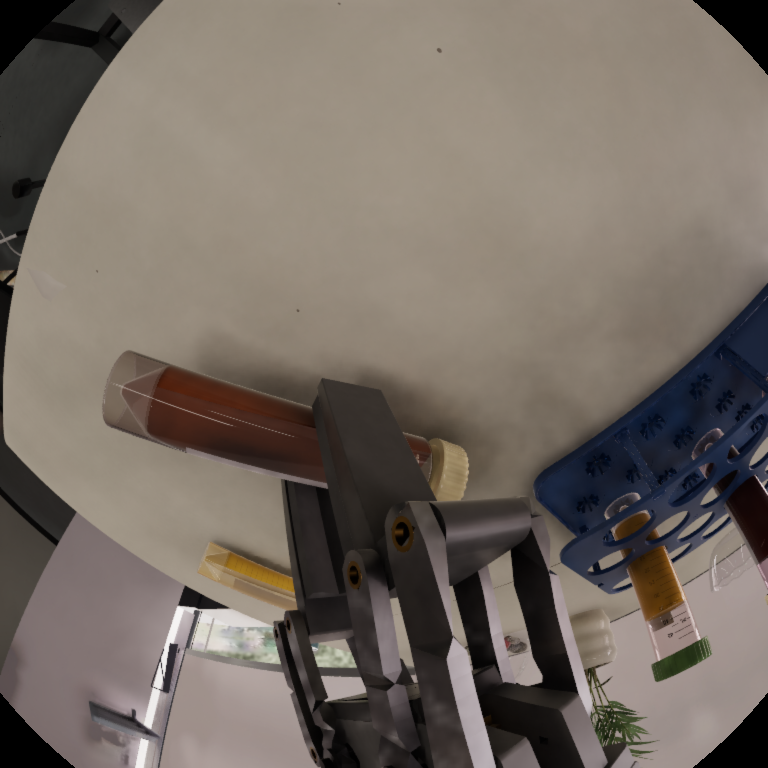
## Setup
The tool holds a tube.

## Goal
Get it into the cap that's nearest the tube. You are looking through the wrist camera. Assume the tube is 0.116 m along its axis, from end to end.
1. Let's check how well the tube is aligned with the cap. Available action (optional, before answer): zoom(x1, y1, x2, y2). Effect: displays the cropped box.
zoom(140, 280, 520, 660)
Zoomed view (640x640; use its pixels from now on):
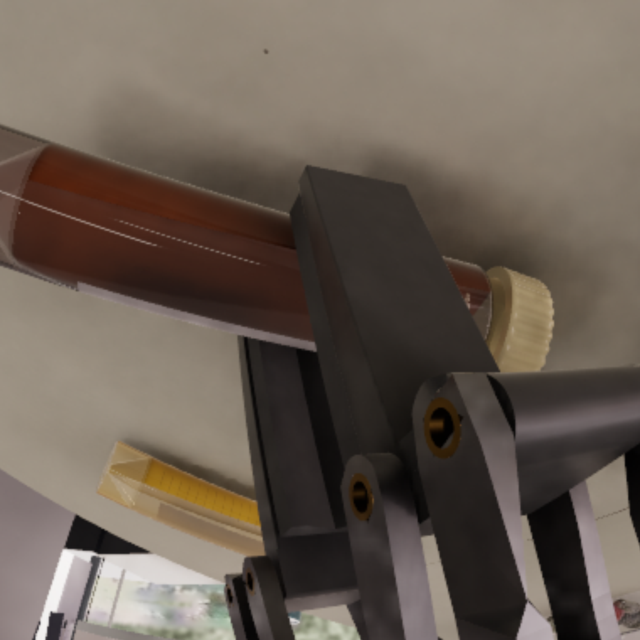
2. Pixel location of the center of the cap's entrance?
(477, 332)
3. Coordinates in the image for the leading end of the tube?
(460, 319)
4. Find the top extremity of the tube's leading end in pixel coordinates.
(473, 264)
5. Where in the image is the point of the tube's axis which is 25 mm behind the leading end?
(366, 299)
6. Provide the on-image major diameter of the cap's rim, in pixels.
114
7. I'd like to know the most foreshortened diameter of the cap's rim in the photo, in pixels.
43
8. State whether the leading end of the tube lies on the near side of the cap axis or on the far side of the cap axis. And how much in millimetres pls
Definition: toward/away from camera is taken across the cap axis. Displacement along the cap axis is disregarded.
0.4 mm to the far side
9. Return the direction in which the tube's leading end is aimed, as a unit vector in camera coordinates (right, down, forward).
[0.88, 0.29, 0.38]
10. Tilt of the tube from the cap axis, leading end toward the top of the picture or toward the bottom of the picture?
Up
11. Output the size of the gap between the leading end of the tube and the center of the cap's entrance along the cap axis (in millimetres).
4.9
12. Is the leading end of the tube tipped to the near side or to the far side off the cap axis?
Far side
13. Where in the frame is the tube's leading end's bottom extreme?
(447, 373)
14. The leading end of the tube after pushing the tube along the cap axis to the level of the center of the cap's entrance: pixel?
(478, 325)
